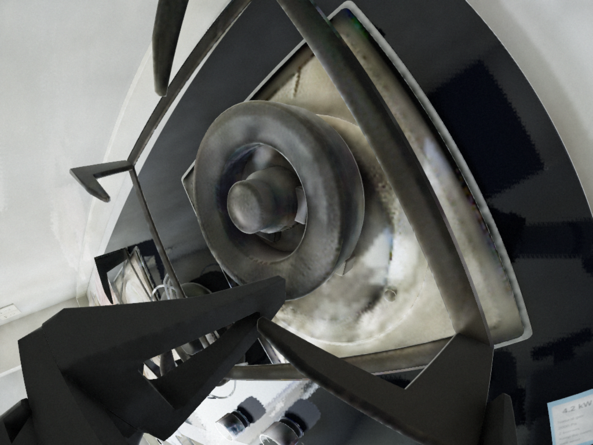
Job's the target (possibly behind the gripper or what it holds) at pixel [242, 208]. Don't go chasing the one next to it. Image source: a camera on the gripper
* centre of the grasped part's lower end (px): [231, 219]
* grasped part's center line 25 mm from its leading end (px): [198, 229]
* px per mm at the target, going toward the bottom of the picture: 1.7
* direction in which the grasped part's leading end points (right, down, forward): [0.58, -0.23, 0.78]
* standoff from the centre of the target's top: 3.7 mm
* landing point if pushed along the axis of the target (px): [235, 218]
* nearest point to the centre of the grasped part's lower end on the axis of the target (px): [237, 209]
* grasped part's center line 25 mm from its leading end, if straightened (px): [197, 230]
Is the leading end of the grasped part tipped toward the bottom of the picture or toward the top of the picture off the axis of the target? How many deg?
down, 0.4°
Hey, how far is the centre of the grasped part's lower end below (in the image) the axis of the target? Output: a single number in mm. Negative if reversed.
4.8
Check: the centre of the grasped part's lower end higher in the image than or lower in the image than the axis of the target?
lower
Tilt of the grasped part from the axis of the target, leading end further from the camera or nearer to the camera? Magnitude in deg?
further, 1.2°
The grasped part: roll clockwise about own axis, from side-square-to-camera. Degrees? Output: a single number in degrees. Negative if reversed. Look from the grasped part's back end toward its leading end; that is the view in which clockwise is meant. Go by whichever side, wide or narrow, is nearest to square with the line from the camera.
-12.7
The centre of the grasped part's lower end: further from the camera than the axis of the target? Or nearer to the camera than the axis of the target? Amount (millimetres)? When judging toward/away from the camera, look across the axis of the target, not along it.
further, 8.4 mm
